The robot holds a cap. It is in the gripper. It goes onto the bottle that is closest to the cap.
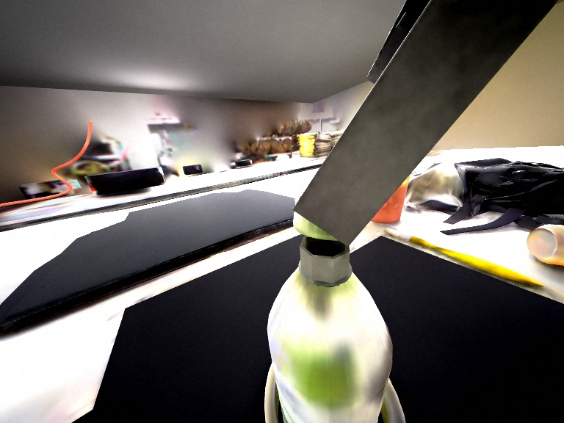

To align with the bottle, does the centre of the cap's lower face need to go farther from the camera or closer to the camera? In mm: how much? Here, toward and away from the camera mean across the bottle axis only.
Closer, 3 mm
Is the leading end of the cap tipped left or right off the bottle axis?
Left
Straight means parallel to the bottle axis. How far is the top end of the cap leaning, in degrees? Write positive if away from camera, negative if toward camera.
+13°
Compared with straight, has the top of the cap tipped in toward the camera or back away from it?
It has tipped 13 degrees back away from the camera.
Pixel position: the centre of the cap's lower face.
[322, 231]
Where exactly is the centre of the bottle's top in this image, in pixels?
[324, 243]
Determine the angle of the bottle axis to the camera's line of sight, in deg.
57 degrees
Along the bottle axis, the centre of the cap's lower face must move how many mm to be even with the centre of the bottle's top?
5 mm
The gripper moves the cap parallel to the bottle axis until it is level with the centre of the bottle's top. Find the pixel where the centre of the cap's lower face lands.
[322, 240]
